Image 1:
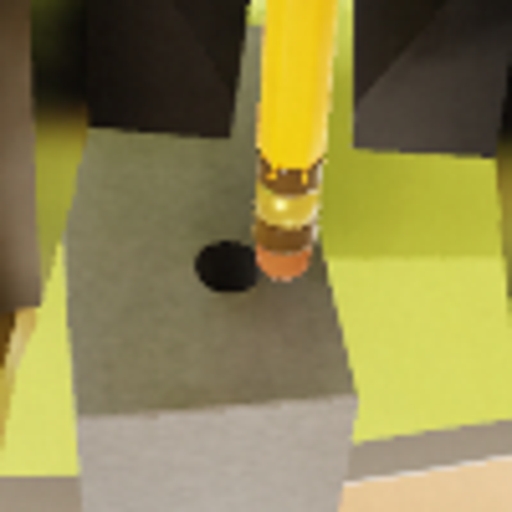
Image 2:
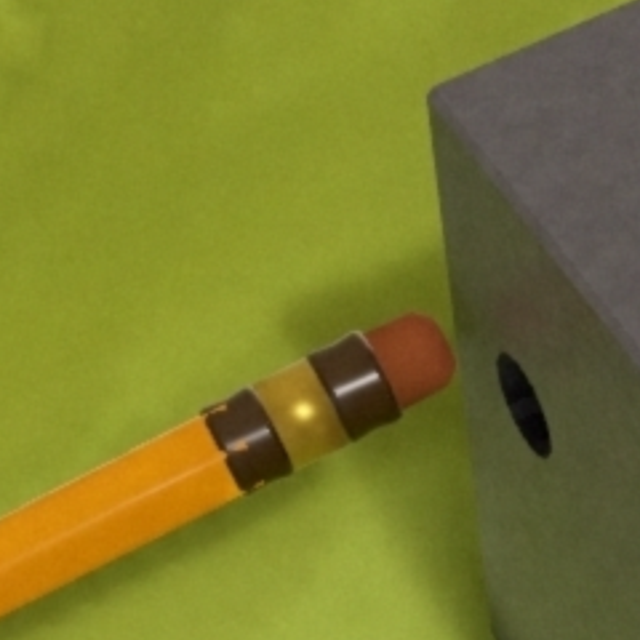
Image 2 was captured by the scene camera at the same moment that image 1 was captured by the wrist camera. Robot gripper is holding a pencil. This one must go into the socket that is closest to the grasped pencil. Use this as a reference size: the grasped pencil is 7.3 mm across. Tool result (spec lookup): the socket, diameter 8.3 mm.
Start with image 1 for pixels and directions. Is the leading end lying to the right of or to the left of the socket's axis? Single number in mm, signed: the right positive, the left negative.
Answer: 6
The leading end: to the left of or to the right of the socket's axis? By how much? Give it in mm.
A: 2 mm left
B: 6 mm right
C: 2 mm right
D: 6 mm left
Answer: B
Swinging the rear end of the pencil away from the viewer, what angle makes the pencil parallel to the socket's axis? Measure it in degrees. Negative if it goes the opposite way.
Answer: -7
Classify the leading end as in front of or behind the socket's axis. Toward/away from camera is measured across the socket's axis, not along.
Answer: In front
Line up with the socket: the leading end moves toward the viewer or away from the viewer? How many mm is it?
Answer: Away, 2 mm
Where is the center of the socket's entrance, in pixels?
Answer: (229, 266)
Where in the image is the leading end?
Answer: (282, 267)
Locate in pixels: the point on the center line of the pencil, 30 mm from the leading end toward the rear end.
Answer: (297, 60)
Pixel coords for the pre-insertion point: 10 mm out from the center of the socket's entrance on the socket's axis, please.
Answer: (231, 211)
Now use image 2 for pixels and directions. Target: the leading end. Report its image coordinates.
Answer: (445, 340)
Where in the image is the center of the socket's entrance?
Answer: (523, 405)
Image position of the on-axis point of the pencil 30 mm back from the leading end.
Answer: (75, 528)
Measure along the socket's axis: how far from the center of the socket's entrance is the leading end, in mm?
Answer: 3 mm
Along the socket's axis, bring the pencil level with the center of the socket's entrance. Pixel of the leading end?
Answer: (484, 324)
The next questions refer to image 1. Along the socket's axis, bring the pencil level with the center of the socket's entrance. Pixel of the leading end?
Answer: (280, 284)
